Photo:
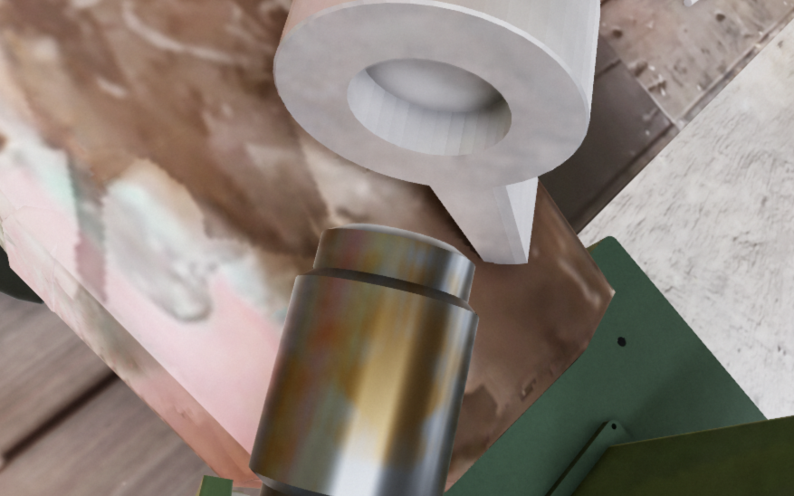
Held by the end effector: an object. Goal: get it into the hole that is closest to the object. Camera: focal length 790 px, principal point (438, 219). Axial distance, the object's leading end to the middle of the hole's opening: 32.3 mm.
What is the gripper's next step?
Swing the object's back end 13 degrees toward the viewer, pivoting on its leading end. Move the object 0.5 cm away from the viewer. Then guide it straight in.

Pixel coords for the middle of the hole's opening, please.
(428, 111)

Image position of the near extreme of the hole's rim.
(439, 61)

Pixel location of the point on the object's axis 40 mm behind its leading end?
(351, 460)

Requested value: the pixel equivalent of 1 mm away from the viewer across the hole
2.7

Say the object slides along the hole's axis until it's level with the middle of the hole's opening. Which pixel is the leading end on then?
(430, 98)
